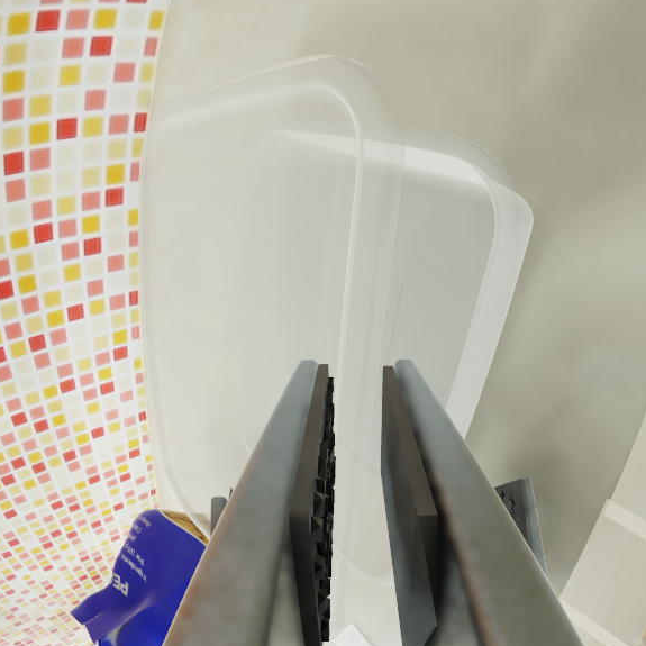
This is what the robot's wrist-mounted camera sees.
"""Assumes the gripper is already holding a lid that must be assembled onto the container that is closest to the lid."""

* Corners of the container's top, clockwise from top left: (249, 116), (537, 153), (390, 605), (240, 453)
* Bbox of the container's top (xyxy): [240, 116, 537, 605]
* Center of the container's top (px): (318, 368)
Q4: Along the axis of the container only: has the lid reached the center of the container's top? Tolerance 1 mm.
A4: No
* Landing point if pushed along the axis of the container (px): (315, 346)
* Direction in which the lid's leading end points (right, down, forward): [0.68, -0.29, 0.68]
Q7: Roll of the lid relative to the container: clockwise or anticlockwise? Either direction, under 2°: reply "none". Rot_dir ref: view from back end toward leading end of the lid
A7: Anticlockwise
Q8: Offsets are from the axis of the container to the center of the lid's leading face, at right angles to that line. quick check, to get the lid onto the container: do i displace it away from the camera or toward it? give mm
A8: away from the camera, 2.1 mm
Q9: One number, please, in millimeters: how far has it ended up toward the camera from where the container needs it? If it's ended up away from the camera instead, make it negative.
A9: +2.1 mm
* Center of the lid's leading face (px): (224, 373)
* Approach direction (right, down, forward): [0.72, -0.31, 0.62]
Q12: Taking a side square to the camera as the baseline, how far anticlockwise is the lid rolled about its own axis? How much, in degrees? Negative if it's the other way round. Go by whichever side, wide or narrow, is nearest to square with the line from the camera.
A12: -28.0
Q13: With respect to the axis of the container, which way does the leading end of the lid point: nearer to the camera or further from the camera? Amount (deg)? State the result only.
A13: Further, 4.1°
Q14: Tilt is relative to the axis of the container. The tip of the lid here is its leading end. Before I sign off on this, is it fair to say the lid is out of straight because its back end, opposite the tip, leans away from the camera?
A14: No
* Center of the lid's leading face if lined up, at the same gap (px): (229, 399)
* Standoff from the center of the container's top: 36.0 mm
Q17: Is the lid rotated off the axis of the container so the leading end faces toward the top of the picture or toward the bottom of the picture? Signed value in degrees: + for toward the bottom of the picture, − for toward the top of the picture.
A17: 0.9
